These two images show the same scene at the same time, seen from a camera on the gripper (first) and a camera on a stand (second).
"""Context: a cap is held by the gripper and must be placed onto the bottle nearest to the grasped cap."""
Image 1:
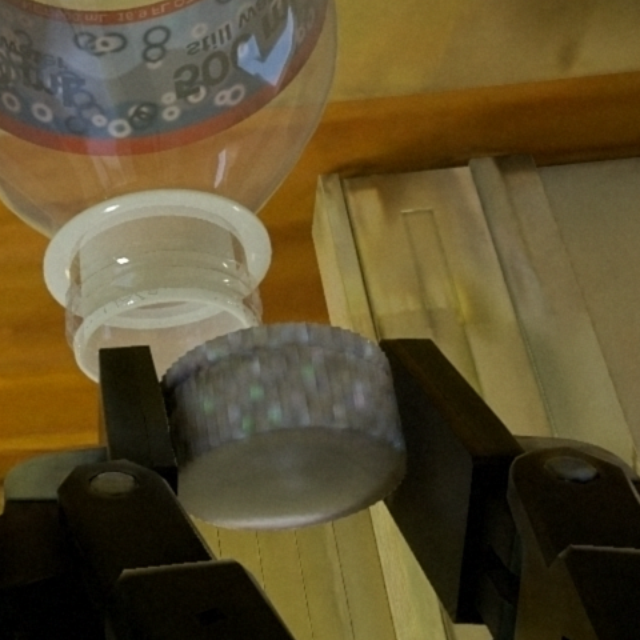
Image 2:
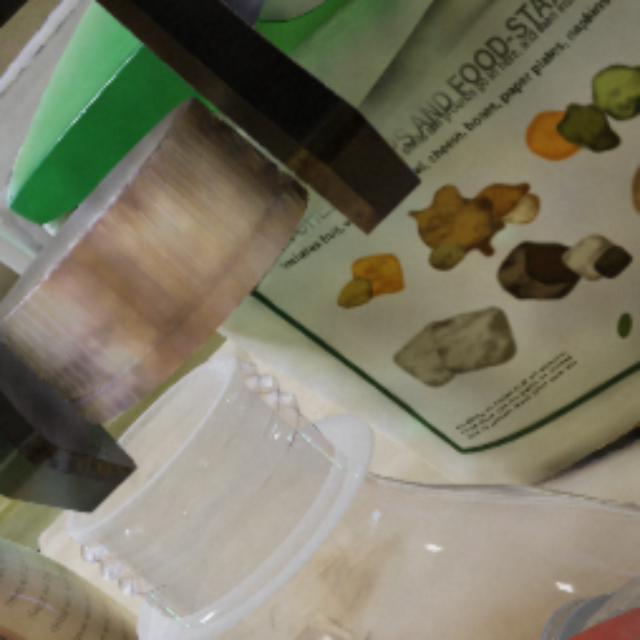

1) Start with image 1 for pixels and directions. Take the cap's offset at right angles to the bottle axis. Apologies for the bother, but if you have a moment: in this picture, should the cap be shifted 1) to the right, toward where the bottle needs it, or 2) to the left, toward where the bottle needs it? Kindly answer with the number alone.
2
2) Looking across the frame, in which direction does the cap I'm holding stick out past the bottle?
To the right.
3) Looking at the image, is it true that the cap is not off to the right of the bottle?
No
